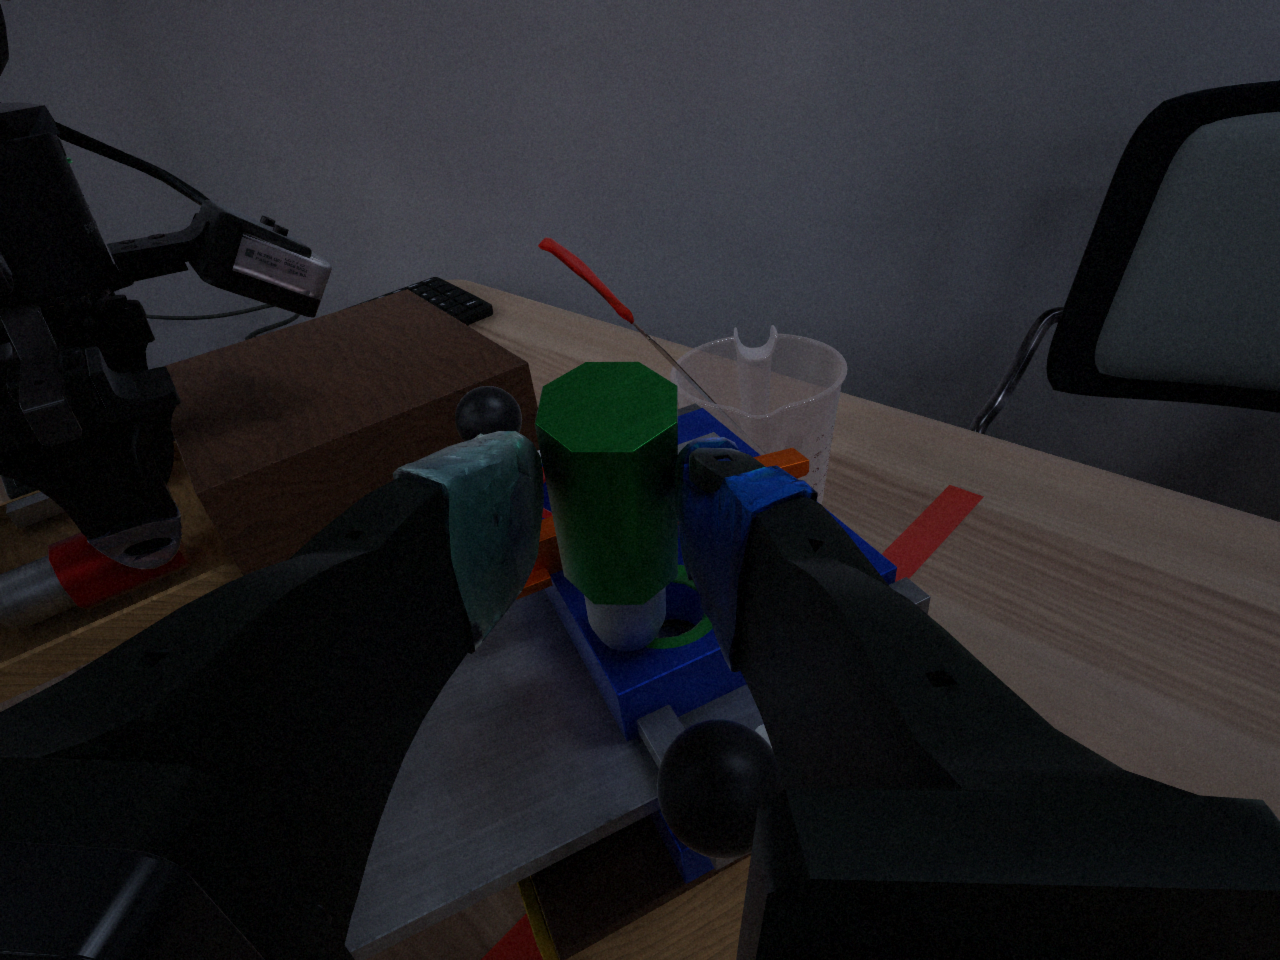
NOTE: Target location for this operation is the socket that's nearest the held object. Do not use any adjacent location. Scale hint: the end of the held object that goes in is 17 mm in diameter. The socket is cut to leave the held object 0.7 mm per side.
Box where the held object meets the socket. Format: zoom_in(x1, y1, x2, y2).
zoom_in(380, 400, 790, 810)
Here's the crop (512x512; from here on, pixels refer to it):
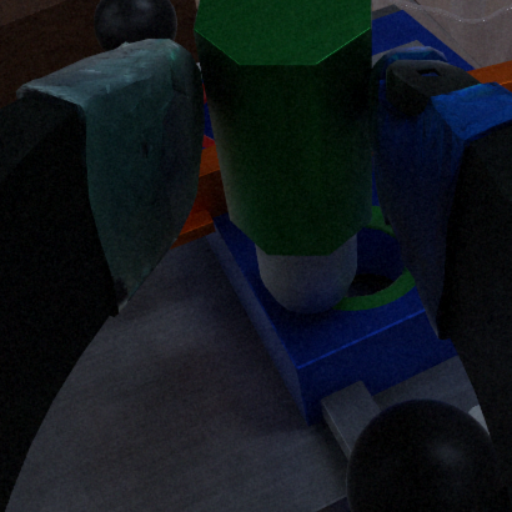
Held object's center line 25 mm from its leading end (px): [301, 192]
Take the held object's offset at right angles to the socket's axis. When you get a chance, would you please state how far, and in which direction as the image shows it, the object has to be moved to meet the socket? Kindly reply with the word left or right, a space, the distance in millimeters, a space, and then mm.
right 8.9 mm
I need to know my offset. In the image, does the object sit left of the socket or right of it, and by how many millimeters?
Left of it, 8.9 mm
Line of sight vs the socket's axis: 45°
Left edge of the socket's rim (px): [302, 262]
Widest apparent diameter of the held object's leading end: 85 px
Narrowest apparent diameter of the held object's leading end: 72 px
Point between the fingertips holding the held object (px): [291, 50]
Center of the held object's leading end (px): [309, 279]
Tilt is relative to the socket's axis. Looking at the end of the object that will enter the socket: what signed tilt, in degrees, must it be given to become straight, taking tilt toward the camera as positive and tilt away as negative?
11°
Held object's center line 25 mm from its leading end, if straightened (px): [291, 170]
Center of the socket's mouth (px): [355, 254]
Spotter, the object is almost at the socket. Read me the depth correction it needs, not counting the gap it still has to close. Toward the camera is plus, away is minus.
-6.4 mm
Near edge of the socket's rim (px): [362, 294]
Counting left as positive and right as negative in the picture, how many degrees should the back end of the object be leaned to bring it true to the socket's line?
3°
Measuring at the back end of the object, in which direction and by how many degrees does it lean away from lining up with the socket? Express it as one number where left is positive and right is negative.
-3°
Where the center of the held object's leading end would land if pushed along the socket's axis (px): [310, 286]
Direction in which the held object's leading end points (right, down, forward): [0.04, 0.69, 0.72]
